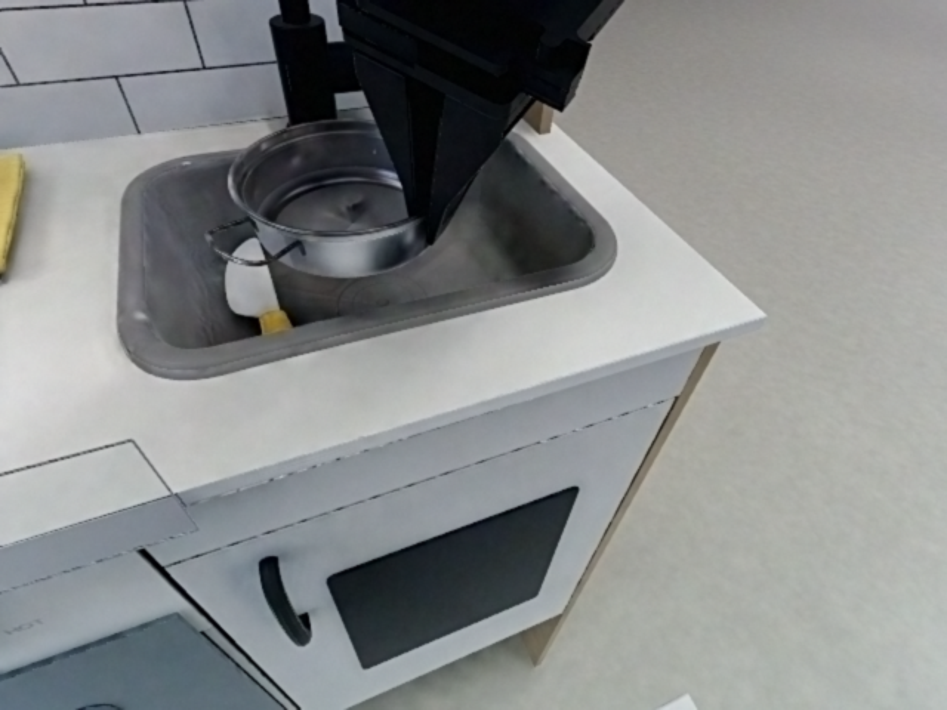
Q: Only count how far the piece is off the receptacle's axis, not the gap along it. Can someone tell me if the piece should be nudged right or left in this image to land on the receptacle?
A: It should be nudged right.
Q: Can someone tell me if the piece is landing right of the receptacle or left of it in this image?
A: It's landing left of it.
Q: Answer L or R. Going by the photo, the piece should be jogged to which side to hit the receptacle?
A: R
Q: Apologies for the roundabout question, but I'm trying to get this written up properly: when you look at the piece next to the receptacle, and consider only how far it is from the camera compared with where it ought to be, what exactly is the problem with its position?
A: It's too close to the camera
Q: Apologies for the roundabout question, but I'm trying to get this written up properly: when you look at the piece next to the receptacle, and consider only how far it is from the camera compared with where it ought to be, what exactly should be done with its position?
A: Move it farther from the camera
